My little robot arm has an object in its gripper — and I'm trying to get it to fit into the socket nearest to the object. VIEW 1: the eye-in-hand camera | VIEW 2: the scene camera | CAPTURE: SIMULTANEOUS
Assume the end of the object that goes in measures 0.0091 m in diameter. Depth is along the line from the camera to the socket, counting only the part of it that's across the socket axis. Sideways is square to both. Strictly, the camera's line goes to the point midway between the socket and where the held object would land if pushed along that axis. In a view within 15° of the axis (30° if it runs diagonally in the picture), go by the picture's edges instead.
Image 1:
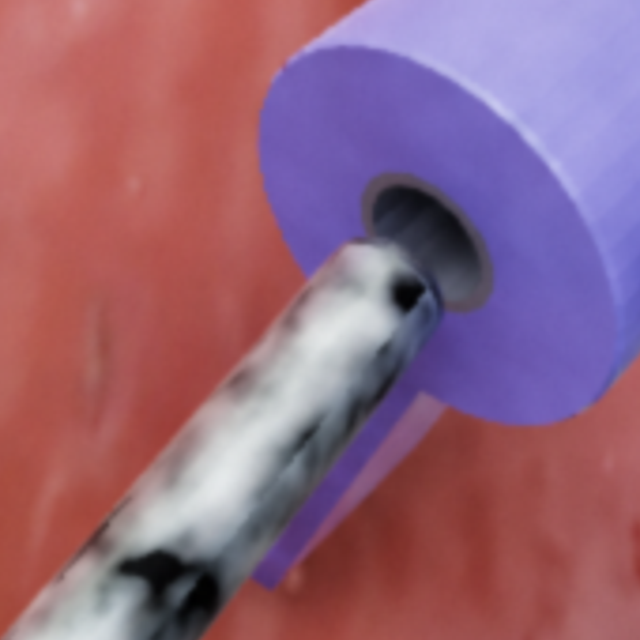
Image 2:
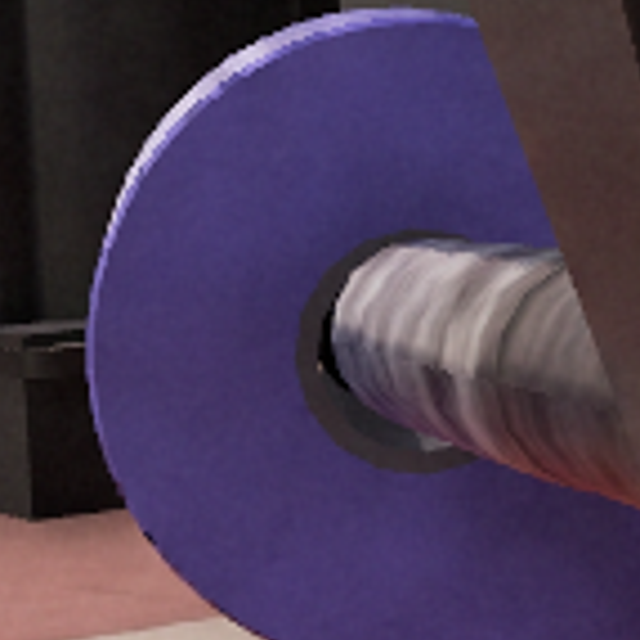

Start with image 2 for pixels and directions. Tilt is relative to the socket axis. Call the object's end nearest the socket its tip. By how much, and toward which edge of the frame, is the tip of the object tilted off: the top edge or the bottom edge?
4° toward the bottom edge

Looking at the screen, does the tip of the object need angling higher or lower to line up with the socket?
Higher

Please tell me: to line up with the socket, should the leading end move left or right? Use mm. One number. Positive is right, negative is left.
0.3

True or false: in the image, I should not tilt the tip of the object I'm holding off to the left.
True

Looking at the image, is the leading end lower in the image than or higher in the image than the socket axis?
Higher

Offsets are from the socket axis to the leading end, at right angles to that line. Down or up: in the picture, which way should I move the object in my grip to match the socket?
down

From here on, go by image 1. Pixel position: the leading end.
(396, 277)

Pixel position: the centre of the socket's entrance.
(425, 243)

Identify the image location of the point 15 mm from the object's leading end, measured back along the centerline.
(278, 423)

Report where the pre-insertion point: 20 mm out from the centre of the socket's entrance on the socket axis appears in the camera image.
(243, 406)

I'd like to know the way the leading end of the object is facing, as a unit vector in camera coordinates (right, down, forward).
[0.51, -0.59, 0.62]

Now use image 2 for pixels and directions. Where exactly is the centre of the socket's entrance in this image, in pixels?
(418, 352)

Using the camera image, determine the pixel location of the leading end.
(419, 331)

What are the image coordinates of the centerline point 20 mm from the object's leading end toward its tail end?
(500, 349)

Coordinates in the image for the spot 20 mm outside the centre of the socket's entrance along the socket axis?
(448, 403)

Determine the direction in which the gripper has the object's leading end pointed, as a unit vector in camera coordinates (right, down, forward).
[-0.02, -0.05, 1.00]

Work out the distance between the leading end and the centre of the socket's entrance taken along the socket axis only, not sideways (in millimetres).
5.0

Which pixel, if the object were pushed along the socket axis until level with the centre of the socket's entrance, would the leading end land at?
(412, 320)

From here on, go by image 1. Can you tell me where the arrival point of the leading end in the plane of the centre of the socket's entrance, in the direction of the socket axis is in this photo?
(438, 239)

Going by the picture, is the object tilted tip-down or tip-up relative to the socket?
tip-up
